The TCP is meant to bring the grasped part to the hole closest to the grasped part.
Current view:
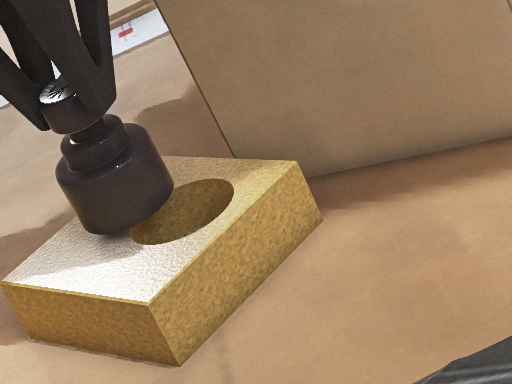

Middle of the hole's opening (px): [181, 211]
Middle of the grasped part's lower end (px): [127, 202]
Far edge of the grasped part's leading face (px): [117, 181]
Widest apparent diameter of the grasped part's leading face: 101 px
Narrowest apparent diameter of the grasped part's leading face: 47 px
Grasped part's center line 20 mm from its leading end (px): [102, 156]
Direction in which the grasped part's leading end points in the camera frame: [0.38, 0.78, 0.49]
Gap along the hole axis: 0.0064 m
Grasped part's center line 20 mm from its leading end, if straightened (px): [103, 154]
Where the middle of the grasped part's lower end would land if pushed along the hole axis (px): [135, 216]
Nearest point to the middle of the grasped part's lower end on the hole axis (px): [173, 195]
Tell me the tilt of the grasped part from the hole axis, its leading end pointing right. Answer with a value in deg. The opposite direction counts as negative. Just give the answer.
1
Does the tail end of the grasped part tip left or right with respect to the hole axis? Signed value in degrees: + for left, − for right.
1
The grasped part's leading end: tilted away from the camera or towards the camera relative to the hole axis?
Away
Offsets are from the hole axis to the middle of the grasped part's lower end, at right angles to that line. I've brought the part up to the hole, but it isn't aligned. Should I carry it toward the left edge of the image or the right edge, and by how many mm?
The right edge, 15.1 mm
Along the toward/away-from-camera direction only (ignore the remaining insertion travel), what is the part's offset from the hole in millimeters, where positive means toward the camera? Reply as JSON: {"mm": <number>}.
{"mm": -12.9}
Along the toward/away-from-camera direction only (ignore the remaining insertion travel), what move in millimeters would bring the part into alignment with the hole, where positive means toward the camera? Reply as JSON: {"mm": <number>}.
{"mm": 12.9}
